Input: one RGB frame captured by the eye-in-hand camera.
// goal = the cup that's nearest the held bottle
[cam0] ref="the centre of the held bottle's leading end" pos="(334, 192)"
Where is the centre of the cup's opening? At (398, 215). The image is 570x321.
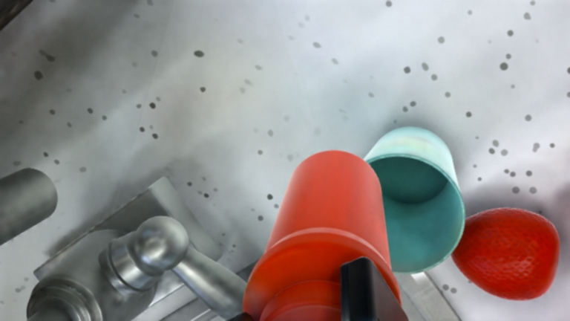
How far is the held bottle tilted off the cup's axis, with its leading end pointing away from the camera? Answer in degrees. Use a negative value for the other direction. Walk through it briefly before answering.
If it were straight, the held bottle would be seen about 21° from end-on
It's seen about 23° from end-on
Its rear end leans 23 - 21 = 2° farther from the camera, so its leading end points closer to the camera
Final answer: -2

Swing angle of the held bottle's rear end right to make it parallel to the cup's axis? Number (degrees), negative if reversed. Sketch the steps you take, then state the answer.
Leading end at (334, 192)
50 mm back along its center line: (326, 265)
If it were straight, that would be at (302, 251)
The difference has a component of 27.5 px right
At about 3.77 px/mm, that's 27.5 / 3.77 = 7.3 mm
Its rear end leans asin(7.3 / 50) = 8° that way, so its leading end points left
Final answer: -8

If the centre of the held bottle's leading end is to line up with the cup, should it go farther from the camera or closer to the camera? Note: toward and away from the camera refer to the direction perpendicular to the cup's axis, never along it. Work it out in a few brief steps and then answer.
Leading end at (334, 192), cup at (398, 215)
Gap along the axis ≈ 28.8 mm
Pushed straight in, it lands at (347, 168)
Its miss has a component of 26.2 px closer to the camera
Scale that way ≈ 2.52 px/mm
Offset = 26.2 / 2.52 = 10.4 mm
Final answer: farther

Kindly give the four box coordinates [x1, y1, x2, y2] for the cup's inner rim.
[338, 157, 462, 271]

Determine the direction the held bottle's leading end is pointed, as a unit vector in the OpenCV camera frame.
[0.11, -0.34, 0.93]
